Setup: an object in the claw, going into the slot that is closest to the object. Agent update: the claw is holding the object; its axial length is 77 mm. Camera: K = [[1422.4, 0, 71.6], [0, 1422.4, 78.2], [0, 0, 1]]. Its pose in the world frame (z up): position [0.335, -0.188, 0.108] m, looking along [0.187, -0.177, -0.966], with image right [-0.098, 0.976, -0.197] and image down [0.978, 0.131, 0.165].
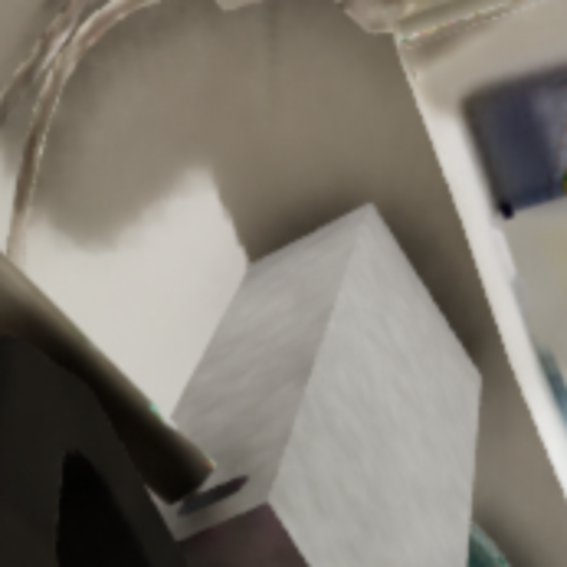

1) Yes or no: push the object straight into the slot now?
No. Swing the object's back end 15 degrees right, pivoting on its leading end. Shift the object 1.0 mm right and 4.2 mm toward the camera. Then slide it straight in.
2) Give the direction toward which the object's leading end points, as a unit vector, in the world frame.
[0.60, 0.79, -0.08]
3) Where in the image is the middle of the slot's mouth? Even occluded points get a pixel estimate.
(212, 495)
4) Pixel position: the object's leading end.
(197, 490)
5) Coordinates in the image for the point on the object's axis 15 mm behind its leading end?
(98, 400)
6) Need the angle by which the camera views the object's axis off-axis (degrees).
72 degrees
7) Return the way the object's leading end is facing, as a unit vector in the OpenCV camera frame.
[0.73, 0.68, 0.05]
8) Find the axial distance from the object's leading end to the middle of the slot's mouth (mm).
0.1 mm
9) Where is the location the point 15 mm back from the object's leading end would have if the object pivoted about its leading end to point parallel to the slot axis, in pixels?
(125, 377)
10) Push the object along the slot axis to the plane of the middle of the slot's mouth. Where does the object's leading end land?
(197, 490)
